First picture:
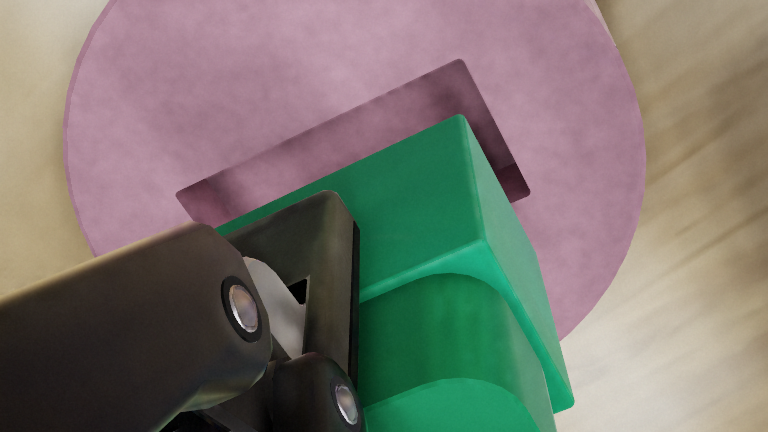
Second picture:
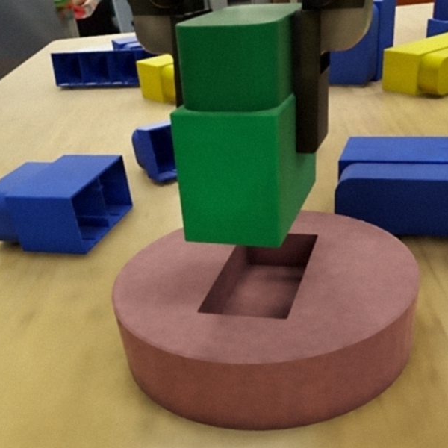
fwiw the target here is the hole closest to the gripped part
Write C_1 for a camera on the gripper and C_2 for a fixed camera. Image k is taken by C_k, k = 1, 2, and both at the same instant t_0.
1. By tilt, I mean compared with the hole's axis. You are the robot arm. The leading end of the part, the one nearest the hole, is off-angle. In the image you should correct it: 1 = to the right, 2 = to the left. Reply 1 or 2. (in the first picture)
1
